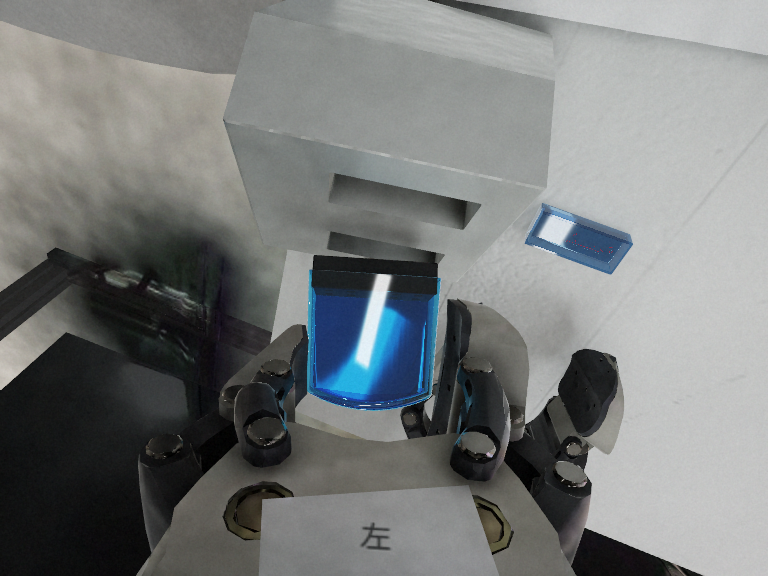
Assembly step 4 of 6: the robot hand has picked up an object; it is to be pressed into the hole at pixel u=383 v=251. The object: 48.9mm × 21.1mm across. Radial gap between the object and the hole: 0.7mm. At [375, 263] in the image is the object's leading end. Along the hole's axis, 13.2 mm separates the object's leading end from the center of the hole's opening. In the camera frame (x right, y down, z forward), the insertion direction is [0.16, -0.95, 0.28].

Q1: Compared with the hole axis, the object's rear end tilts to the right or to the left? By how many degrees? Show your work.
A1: Leading end at [375, 263]
50 mm back along its center line: [368, 394]
If it were straight, that would be at [351, 392]
The difference has a component of 16.4 px to the right
At about 2.73 px/mm, that's 16.4 / 2.73 = 6.0 mm
Its rear end leans asin(6.0 / 50) = 7° that way, so its leading end points to the left
So: right, 7 degrees

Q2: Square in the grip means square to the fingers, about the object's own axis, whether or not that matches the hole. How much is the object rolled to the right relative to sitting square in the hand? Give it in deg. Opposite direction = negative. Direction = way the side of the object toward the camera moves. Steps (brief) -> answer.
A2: Across its leading end, its midline runs from [314, 259] to [434, 267]
Square in the fingers, that would run from [315, 259] to [434, 266]
So it's rolled about 2° to the right
So: 2

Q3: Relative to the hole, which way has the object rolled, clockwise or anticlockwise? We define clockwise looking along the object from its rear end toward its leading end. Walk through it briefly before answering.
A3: Across its leading end, its midline runs from [314, 259] to [434, 267]
Matched to the hole, that would run from [314, 258] to [433, 267]
So it's rolled about 2° anticlockwise
So: anticlockwise

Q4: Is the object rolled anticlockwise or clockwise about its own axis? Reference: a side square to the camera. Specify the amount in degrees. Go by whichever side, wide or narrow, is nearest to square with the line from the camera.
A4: clockwise, 3 degrees

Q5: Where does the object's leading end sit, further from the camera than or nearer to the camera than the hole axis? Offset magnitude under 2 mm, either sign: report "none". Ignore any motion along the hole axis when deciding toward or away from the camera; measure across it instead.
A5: nearer

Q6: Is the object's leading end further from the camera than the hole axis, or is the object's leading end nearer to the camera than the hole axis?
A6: nearer

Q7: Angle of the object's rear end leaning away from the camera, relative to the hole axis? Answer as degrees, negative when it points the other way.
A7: 5
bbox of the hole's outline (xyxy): [326, 230, 445, 270]
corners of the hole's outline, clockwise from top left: [327, 230], [445, 254], [433, 270], [326, 249]
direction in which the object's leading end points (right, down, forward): [0.05, -0.98, 0.19]
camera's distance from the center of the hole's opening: 21.9 cm
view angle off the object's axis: 76 degrees
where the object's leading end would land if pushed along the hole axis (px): [380, 232]
